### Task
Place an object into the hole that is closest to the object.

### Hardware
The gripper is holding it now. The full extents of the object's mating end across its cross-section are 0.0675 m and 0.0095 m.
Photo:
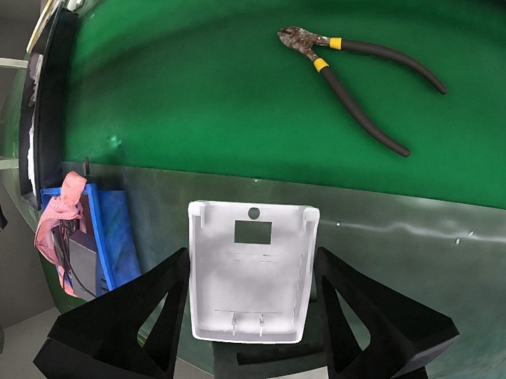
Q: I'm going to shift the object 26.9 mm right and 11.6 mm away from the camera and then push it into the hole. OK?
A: Not yet. Swing the object's rear end 6 degrees towards the camera, pivoting on its leading end. Turn it 10 degrees counterclockwise, as seen from its rear end. Then make that move, and guide it straight in.
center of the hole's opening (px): (285, 353)
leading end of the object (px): (247, 338)
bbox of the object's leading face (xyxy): [194, 330, 299, 343]
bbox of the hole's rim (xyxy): [235, 339, 330, 365]
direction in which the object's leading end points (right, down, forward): [-0.05, 1.00, 0.06]
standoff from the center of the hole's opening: 24.3 mm
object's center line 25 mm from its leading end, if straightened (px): (248, 310)
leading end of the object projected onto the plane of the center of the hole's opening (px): (245, 360)
